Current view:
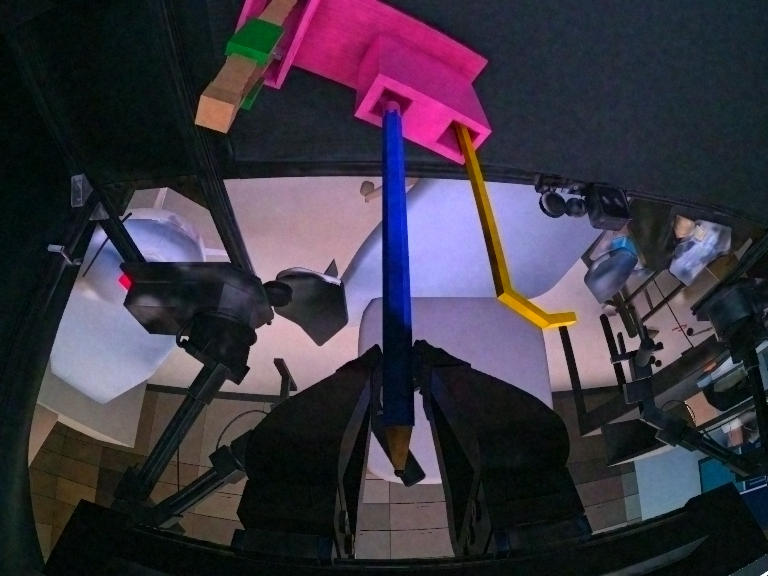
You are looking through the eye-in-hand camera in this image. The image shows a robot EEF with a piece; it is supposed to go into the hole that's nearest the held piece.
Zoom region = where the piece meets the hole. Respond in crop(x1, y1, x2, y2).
crop(340, 50, 440, 150)
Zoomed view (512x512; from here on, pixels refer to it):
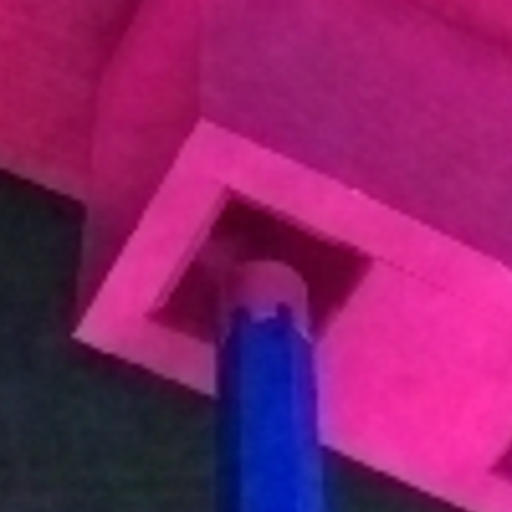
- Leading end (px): (263, 290)
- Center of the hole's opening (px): (259, 286)
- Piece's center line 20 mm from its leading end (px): (266, 386)
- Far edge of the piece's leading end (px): (265, 325)
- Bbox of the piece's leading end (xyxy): [219, 255, 307, 325]
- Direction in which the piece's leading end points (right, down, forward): [0.00, -0.88, 0.48]
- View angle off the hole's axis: 29°
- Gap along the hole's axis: 1.2 mm
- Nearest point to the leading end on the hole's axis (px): (260, 291)
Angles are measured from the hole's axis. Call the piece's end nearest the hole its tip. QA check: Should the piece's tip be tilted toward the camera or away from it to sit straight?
The tip should be tilted 5° away from the camera.
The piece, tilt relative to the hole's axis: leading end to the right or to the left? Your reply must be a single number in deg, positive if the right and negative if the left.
1
